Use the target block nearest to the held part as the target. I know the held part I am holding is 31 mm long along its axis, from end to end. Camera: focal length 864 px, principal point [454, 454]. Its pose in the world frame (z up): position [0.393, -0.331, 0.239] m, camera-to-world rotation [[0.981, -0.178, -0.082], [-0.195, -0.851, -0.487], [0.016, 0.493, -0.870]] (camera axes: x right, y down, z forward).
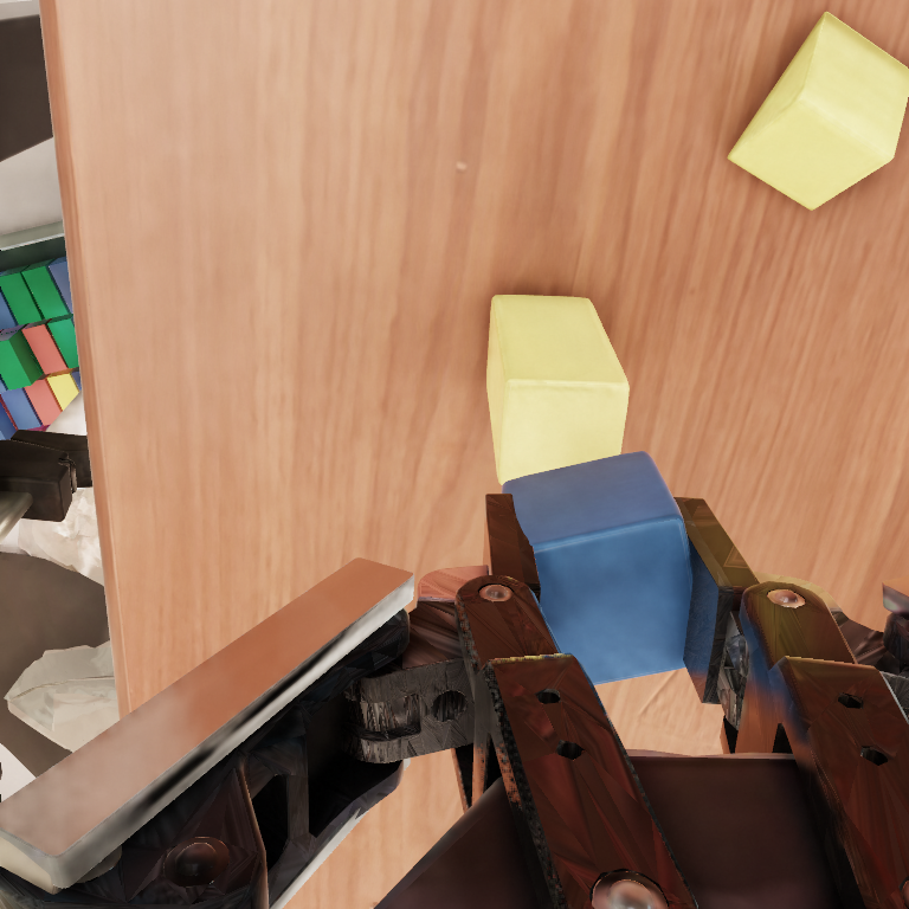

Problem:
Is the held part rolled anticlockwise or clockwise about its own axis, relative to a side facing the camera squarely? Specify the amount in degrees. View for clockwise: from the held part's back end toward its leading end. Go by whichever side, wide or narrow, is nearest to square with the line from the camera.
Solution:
4° clockwise

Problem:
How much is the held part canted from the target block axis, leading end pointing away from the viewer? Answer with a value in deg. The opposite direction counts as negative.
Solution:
+8

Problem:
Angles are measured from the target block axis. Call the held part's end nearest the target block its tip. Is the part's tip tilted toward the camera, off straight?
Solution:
No.

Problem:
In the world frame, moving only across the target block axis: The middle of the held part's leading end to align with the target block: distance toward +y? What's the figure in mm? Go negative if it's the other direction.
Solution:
+2.4

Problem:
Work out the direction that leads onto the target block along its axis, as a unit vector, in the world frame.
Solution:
[0.00, 0.00, -1.00]

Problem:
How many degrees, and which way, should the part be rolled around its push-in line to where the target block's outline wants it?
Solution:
16° clockwise.

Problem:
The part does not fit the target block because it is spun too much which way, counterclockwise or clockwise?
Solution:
counterclockwise

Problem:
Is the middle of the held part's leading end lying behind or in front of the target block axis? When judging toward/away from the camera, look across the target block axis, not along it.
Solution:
Behind

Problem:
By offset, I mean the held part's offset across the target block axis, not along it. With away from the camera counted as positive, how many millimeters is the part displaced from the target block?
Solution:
2.4 mm

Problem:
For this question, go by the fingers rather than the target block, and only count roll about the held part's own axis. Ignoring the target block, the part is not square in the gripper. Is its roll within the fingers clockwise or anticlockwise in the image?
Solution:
Anticlockwise

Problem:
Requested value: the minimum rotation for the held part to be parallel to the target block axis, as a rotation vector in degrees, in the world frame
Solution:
[8, 0, 0]

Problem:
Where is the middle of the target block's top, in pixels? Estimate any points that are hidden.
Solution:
[562, 438]

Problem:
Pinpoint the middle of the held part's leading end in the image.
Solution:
[585, 529]

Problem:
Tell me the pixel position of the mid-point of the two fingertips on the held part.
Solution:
[587, 540]

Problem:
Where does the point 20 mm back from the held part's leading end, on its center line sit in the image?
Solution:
[600, 579]

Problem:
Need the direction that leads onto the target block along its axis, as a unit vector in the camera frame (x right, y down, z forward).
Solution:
[-0.02, -0.49, 0.87]

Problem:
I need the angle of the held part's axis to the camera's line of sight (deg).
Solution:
28

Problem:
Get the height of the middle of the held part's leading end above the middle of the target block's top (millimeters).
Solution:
34.1

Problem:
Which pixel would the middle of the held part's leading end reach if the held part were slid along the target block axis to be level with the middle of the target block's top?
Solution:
[564, 447]

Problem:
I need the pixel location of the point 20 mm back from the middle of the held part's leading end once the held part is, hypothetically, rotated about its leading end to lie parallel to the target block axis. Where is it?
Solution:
[602, 591]
